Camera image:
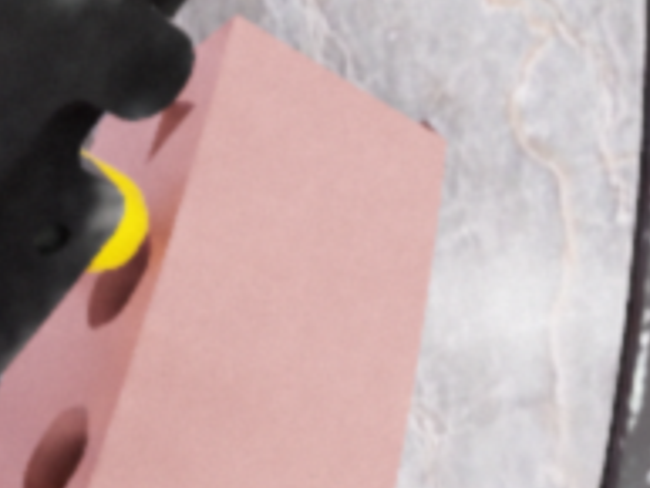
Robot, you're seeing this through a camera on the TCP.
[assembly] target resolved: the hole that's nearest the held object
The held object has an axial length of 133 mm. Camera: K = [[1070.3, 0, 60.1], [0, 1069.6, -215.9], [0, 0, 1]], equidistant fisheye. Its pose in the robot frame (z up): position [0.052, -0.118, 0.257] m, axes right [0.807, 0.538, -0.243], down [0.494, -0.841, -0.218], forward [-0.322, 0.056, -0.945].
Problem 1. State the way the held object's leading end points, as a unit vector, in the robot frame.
[0.81, -0.07, -0.58]
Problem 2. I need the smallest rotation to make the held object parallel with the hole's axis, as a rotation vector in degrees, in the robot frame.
[2, -13, 4]
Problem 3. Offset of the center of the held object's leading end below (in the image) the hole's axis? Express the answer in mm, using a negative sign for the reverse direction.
-6.5
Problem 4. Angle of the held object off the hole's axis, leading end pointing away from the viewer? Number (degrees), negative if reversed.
13
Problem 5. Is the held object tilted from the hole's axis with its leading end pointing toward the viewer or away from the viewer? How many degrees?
13° away
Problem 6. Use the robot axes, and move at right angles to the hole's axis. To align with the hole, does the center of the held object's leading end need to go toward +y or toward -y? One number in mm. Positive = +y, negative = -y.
-6.3
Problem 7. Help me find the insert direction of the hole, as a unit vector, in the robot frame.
[0.92, 0.00, -0.39]
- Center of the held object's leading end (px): x=129, y=238
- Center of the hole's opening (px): x=118, y=278
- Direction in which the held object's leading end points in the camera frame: [0.76, 0.59, 0.29]
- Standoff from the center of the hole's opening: 1.6 mm
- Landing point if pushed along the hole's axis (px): x=138, y=243
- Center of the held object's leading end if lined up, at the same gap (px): x=110, y=274
